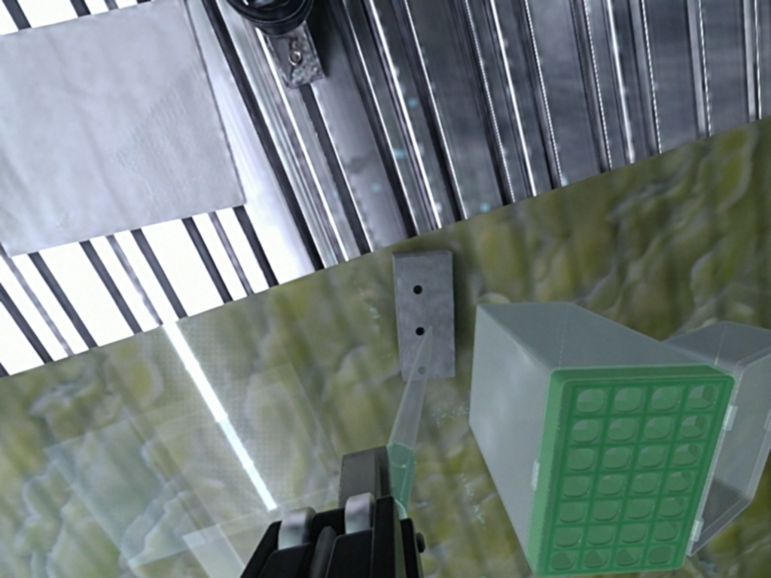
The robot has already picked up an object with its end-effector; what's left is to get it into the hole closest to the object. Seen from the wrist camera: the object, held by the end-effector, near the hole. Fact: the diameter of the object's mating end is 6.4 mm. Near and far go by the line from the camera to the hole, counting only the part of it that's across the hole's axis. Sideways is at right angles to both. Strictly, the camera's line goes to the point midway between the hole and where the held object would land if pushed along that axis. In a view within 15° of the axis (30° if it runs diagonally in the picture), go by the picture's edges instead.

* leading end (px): [430, 327]
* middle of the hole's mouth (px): [420, 331]
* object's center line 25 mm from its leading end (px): [427, 341]
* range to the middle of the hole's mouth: 25.3 cm
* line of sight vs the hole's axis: 23 deg
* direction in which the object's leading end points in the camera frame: [0.23, -0.30, 0.93]
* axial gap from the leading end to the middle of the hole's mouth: 0.3 mm
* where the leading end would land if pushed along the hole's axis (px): [430, 326]
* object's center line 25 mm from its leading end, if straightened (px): [437, 340]
